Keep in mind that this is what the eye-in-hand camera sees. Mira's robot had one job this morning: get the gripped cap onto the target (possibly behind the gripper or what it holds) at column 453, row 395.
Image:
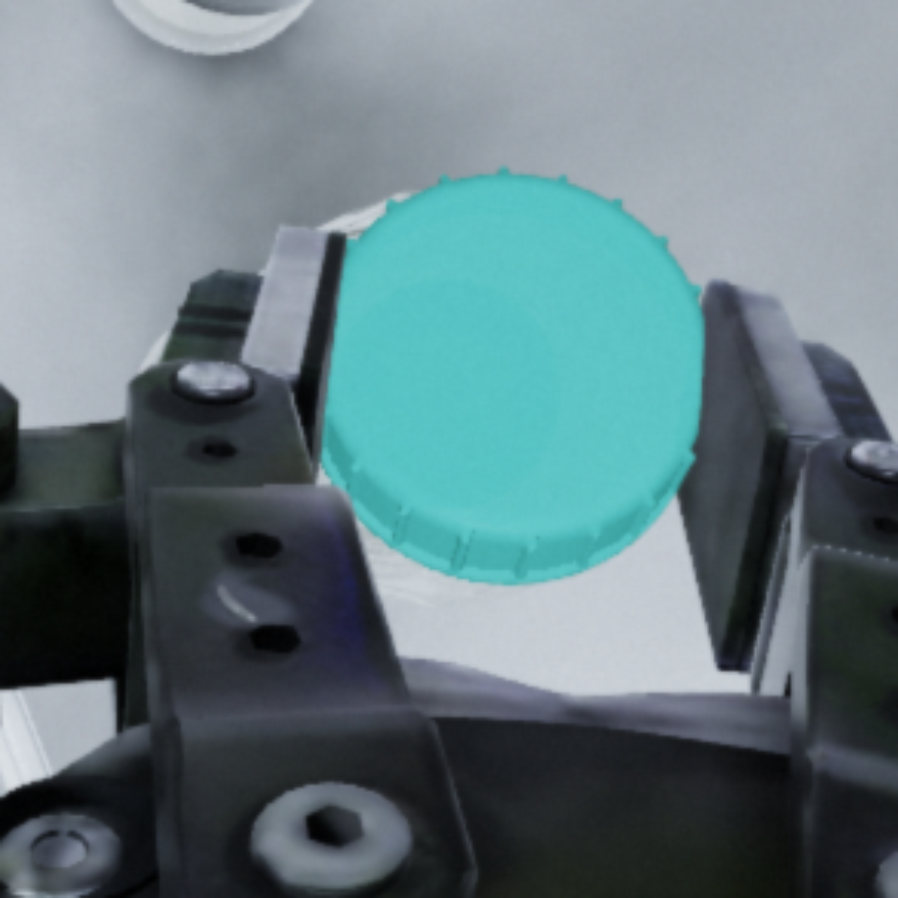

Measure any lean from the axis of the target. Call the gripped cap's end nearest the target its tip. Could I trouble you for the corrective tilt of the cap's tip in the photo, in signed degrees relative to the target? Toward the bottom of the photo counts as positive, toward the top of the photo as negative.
-20°
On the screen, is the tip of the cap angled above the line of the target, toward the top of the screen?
No
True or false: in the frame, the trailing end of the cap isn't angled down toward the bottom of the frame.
True
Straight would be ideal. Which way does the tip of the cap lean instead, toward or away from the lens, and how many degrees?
Away from the lens, 10°
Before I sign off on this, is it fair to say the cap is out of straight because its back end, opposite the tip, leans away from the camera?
No
